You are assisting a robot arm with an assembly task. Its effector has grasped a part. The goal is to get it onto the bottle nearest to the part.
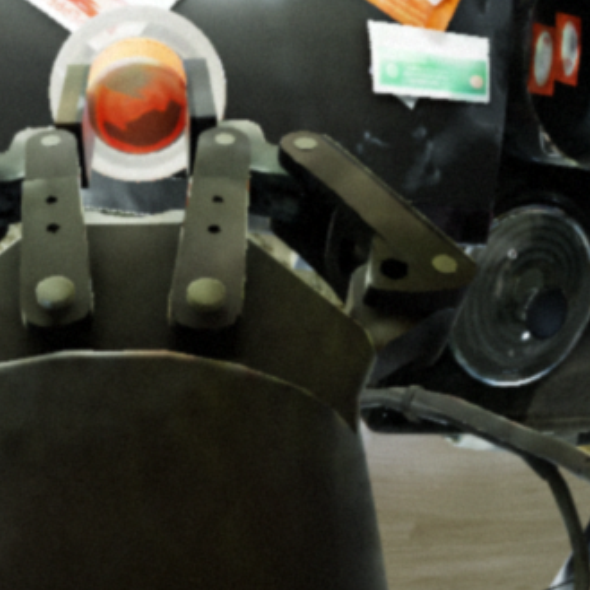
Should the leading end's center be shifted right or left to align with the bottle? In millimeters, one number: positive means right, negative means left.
-0.5
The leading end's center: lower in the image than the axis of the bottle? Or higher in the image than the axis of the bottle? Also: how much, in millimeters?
Higher, 0.6 mm
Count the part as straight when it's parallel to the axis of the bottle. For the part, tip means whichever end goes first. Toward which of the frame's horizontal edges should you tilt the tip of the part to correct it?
Toward the bottom edge
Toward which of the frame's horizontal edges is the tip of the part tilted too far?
Toward the top edge
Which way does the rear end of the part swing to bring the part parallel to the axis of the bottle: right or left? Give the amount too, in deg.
Left, 1°
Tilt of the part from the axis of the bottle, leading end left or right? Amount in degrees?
Left, 1°
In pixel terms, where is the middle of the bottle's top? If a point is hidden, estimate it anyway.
(136,89)
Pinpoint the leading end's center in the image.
(137,85)
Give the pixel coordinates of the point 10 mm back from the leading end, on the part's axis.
(137,98)
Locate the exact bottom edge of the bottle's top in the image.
(136,141)
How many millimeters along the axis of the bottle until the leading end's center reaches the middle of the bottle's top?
Can't tell exactly from nearly end-on: probably 0 to 20 mm. A look from the side would help.
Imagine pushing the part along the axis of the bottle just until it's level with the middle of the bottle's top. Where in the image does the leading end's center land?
(138,87)
